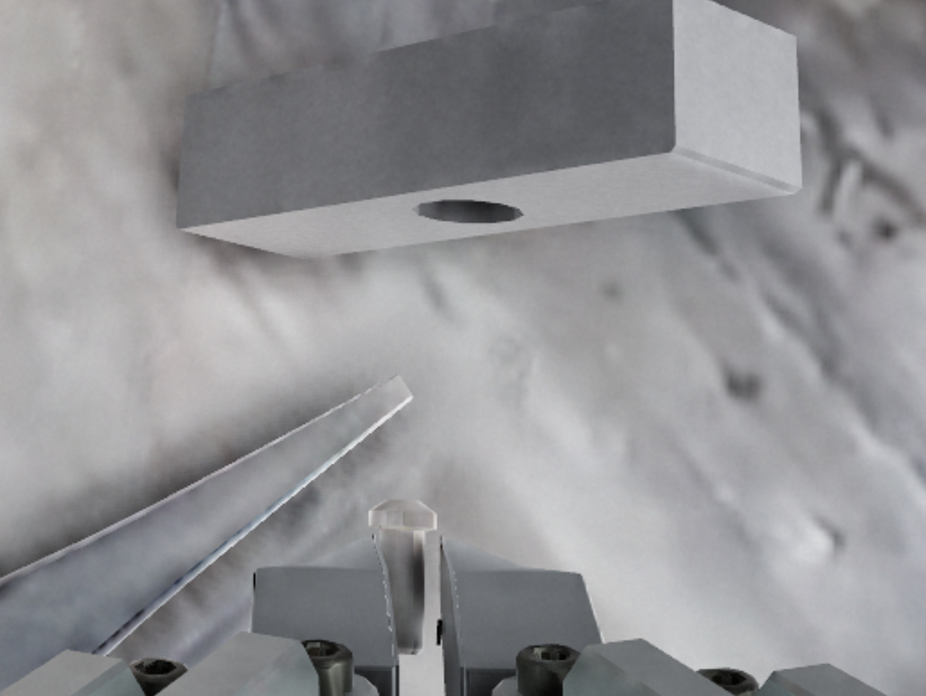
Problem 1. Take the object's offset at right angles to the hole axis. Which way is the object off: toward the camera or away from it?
Toward the camera, 3 mm.
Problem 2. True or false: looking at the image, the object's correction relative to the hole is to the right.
True
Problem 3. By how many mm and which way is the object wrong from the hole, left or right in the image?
7 mm left
